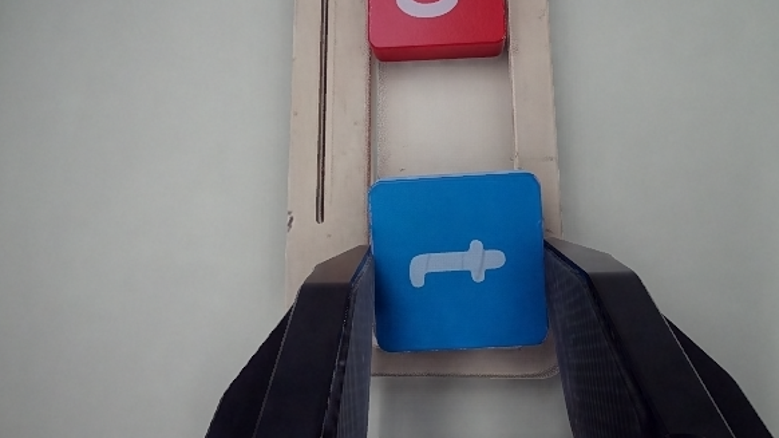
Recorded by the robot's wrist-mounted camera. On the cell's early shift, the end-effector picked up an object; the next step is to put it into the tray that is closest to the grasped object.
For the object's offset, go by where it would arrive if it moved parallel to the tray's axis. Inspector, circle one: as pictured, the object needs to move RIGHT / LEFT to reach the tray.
Left
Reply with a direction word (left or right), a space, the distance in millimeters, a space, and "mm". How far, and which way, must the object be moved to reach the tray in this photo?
left 3.1 mm
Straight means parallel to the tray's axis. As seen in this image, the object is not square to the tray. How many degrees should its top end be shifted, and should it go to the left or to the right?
4 degrees, to the left
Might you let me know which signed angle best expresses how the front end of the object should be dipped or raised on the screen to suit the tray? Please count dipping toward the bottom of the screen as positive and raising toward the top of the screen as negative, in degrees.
+12°
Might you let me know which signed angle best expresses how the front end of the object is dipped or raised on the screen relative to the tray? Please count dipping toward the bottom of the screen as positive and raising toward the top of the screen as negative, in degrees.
-12°
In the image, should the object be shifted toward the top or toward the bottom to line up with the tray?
Toward the top
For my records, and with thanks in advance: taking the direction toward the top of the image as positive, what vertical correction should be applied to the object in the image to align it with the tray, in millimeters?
+14.2 mm
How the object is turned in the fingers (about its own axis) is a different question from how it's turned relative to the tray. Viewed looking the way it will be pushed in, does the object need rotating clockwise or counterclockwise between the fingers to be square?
clockwise
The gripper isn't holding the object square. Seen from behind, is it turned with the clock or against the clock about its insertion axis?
It's turned against the clock.
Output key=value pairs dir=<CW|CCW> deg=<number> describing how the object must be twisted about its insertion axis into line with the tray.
dir=CW deg=2
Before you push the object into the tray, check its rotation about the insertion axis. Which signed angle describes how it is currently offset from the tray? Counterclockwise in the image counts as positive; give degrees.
+2°
